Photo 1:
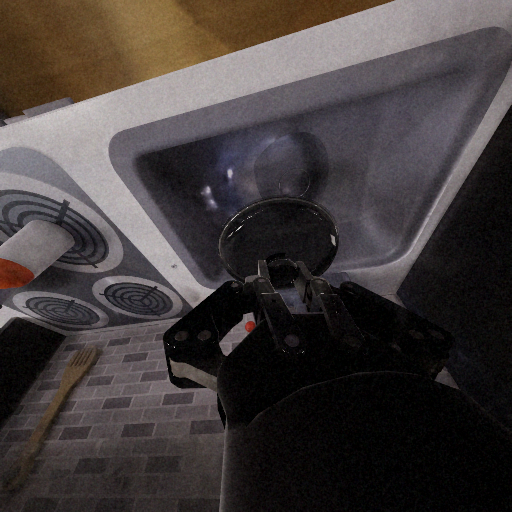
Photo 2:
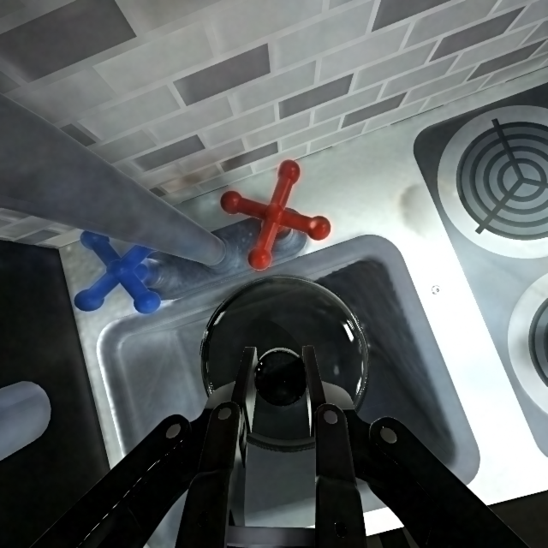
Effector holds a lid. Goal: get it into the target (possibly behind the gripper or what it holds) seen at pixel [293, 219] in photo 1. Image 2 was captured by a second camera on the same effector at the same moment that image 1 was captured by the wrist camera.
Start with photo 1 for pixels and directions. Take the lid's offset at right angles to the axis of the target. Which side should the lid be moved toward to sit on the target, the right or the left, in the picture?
right
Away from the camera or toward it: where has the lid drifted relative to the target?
Away from it
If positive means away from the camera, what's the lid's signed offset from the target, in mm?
+24.5 mm
